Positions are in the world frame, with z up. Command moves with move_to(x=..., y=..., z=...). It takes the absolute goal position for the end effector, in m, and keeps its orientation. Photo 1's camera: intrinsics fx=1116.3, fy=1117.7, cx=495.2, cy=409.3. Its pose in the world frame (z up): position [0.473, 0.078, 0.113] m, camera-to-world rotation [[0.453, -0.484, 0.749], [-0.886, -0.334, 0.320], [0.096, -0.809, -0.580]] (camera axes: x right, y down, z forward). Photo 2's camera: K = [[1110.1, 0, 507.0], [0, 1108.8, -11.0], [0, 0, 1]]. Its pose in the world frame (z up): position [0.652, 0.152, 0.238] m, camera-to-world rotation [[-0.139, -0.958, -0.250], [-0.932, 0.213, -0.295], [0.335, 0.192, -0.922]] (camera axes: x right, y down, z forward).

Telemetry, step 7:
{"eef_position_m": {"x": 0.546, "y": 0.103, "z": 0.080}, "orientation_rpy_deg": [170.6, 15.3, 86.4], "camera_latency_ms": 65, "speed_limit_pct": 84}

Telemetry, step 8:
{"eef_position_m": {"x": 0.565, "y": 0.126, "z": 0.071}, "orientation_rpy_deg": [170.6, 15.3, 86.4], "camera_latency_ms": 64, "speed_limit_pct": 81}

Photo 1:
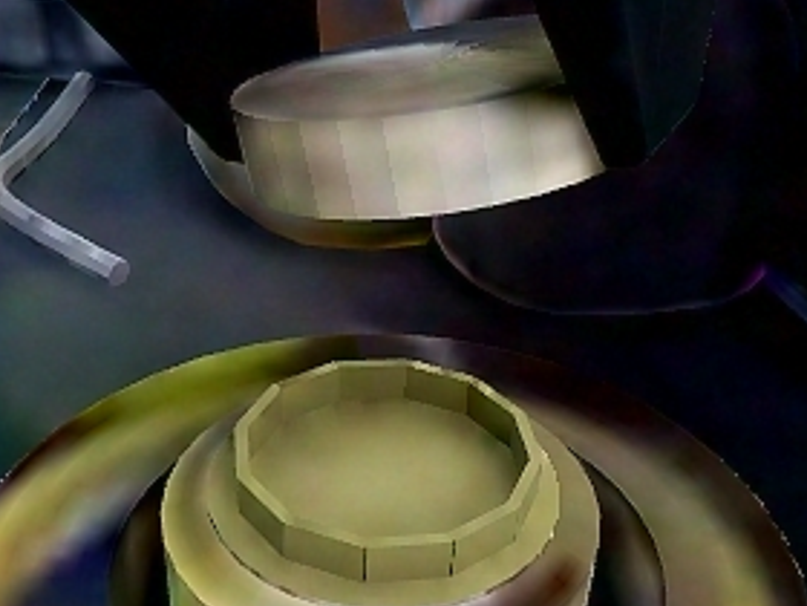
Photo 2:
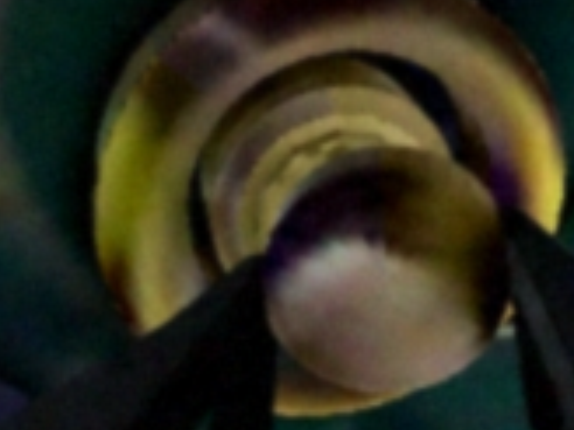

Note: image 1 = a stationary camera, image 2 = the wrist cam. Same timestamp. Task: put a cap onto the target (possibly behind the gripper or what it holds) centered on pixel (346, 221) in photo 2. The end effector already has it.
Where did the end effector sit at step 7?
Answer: {"x": 0.546, "y": 0.103, "z": 0.080}
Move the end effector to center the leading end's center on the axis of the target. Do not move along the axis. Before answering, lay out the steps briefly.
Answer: Now at {"x": 0.565, "y": 0.126, "z": 0.071}
Move by {"x": -0.007, "y": 0.002, "z": 0.000}
x: 0.565 - 0.007 = 0.558
y: 0.126 + 0.002 = 0.128
z: 0.071 + 0.000 = 0.071
Answer: move_to(x=0.558, y=0.128, z=0.071)
